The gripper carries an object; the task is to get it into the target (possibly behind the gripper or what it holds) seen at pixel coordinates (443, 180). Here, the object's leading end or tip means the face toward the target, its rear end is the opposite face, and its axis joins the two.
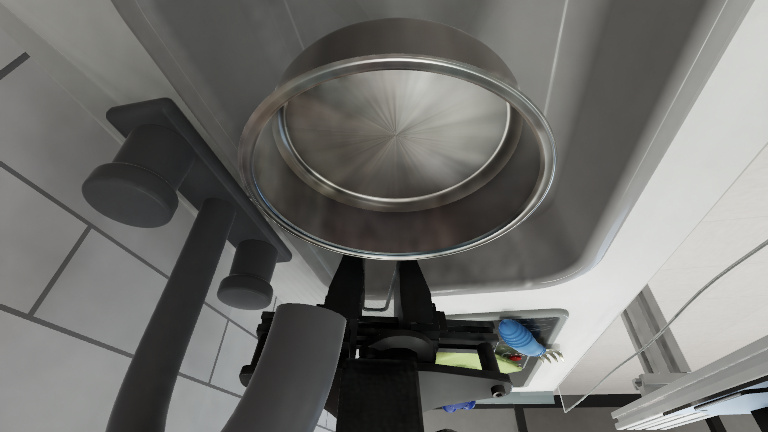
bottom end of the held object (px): (395, 134)
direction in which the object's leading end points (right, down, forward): [0.02, -0.84, 0.55]
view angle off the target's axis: 46.8°
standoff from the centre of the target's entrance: 3.6 mm
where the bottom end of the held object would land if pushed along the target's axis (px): (395, 128)
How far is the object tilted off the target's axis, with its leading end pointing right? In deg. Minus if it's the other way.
0.8
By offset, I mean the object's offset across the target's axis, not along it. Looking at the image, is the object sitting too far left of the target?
Yes
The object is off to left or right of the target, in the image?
Left
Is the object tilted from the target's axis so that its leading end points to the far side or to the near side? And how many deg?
near side, 4.6°
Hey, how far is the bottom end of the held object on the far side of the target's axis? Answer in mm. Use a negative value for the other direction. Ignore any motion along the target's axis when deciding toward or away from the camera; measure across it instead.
-31.2
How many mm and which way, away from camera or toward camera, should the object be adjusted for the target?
31.2 mm away from the camera.
